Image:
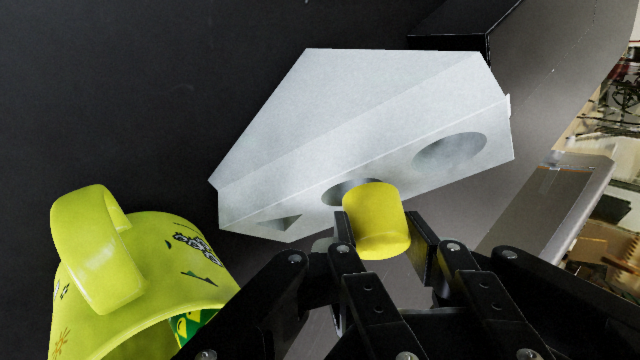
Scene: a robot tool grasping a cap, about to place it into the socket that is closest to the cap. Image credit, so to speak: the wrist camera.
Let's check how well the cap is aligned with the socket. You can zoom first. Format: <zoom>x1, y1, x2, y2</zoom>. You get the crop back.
<zoom>280, 160, 450, 330</zoom>
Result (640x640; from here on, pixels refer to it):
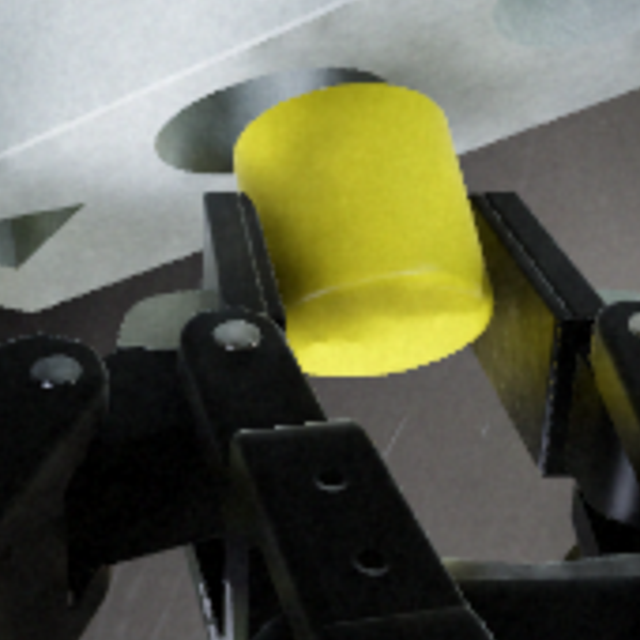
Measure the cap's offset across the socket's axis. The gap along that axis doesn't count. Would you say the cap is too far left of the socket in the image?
No
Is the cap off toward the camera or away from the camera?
away from the camera
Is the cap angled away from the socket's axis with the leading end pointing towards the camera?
no
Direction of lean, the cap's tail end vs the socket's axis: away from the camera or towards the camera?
towards
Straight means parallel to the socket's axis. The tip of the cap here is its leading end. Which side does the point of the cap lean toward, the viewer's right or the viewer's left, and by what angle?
The viewer's right, 3.4°
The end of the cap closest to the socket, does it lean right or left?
It leans right.
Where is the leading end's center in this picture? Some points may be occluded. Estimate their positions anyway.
[339, 145]
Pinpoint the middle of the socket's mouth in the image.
[274, 125]
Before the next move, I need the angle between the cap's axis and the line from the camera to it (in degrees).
57.8
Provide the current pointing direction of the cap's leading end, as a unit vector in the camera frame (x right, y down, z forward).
[-0.07, -0.80, 0.60]
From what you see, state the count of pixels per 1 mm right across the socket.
6.9
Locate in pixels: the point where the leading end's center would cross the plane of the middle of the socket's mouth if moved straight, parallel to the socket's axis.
[333, 121]
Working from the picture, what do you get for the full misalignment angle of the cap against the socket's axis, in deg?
11.9
